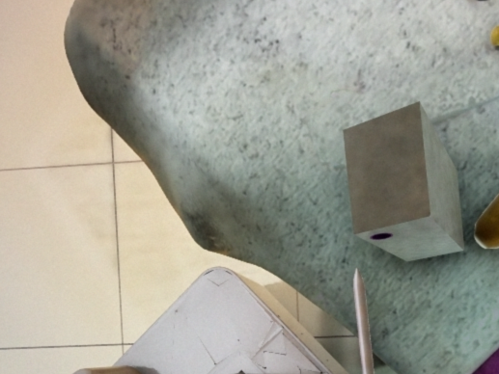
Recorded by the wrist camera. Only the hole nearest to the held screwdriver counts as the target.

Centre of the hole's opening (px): [381, 236]
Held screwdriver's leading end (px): [357, 268]
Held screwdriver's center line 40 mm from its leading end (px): [366, 356]
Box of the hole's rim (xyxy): [371, 233, 391, 239]
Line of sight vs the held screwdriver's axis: 72°
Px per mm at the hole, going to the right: 2.2
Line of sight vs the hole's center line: 74°
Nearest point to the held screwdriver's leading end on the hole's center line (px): [384, 265]
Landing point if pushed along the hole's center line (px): [354, 238]

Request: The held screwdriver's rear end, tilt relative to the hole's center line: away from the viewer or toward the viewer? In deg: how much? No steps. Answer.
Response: Toward, 6°

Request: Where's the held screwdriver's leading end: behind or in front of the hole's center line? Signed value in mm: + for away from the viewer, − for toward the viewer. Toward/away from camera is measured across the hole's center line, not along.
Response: -1.4

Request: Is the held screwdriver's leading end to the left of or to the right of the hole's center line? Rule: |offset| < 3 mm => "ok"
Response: Left

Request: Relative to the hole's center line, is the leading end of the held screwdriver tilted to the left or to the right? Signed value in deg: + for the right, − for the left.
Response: 0
